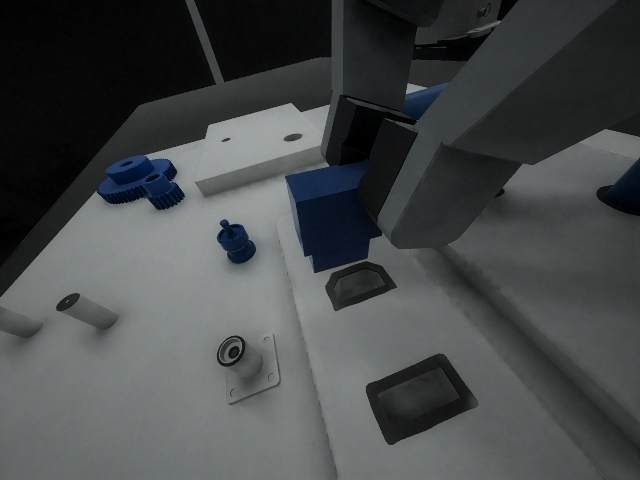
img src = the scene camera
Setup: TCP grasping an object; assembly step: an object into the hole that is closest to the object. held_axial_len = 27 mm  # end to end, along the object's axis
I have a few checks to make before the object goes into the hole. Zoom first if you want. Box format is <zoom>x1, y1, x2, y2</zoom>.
<zoom>230, 120, 450, 340</zoom>
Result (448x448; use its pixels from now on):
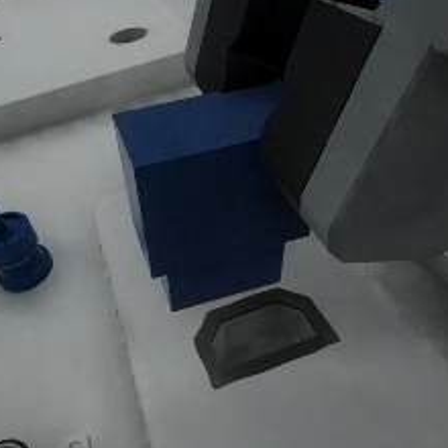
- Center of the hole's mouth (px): [259, 330]
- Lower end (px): [218, 278]
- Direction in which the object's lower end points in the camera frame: [0.07, 0.72, 0.69]
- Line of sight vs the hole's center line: 32.3°
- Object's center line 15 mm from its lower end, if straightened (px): [206, 204]
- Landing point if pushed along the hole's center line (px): [228, 341]
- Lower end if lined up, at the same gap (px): [255, 265]

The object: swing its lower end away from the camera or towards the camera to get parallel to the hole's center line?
Away

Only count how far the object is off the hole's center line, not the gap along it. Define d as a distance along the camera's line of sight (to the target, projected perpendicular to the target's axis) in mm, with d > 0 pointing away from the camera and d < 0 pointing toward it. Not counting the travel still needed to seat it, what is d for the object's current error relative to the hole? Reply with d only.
-2

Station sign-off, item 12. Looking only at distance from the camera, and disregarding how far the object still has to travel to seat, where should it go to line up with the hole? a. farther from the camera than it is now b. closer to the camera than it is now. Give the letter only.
a

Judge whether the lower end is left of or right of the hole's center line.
Left

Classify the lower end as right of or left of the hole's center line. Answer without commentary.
Left

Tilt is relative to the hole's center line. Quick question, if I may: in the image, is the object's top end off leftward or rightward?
It is off 5.2° rightward.
